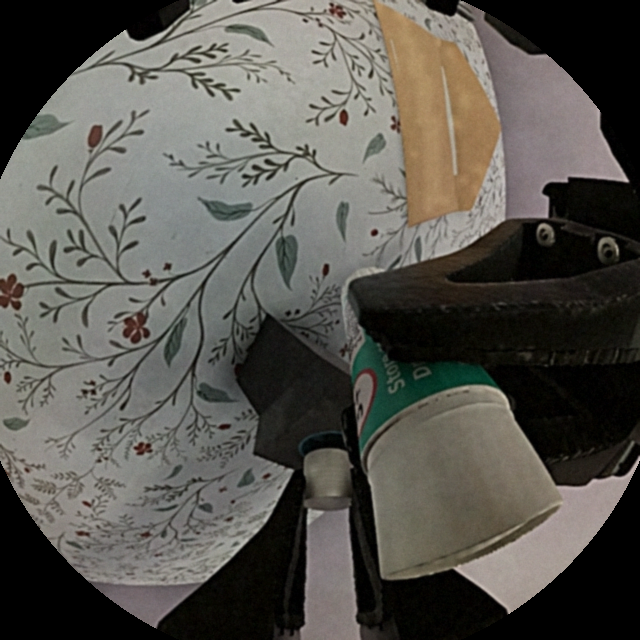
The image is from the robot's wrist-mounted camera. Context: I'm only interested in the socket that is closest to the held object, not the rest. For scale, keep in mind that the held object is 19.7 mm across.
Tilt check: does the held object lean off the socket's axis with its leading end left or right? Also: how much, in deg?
right, 4°

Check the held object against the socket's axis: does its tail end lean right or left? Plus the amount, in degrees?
left, 4°
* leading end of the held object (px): [328, 459]
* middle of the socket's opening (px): [328, 448]
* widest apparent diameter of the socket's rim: 54 px
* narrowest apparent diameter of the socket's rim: 28 px
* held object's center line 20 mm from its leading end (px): [329, 503]
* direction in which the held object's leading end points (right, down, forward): [0.01, -0.47, 0.88]
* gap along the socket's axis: 7 mm
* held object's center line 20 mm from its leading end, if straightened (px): [332, 503]
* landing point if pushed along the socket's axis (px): [327, 446]
